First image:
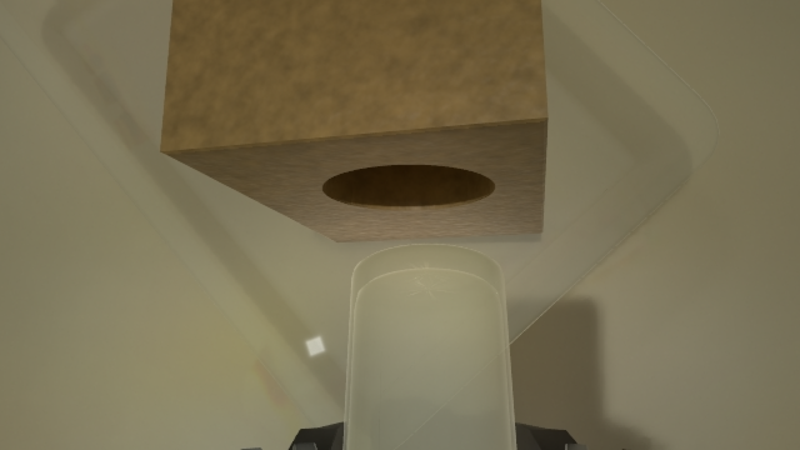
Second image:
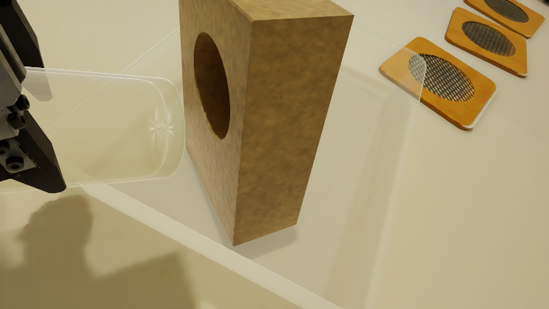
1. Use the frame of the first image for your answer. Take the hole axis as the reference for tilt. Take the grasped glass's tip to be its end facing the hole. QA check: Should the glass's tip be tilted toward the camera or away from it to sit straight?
The tip should be tilted 14° toward the camera.
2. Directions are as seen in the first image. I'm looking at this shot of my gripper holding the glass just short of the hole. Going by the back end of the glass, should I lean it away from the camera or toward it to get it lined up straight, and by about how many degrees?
Away from the camera, 14°
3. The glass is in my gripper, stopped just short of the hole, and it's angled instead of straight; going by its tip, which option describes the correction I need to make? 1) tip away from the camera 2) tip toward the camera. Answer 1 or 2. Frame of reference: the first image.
2
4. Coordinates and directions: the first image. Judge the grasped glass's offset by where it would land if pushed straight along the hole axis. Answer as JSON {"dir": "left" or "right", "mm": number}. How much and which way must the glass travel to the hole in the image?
{"dir": "left", "mm": 7.2}
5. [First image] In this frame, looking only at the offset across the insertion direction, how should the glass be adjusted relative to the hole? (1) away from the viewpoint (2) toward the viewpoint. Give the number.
2
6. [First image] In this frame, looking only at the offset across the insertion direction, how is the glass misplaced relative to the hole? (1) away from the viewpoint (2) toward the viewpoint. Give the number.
1
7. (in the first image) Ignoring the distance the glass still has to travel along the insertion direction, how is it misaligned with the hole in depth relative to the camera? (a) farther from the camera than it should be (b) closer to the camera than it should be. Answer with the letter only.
a
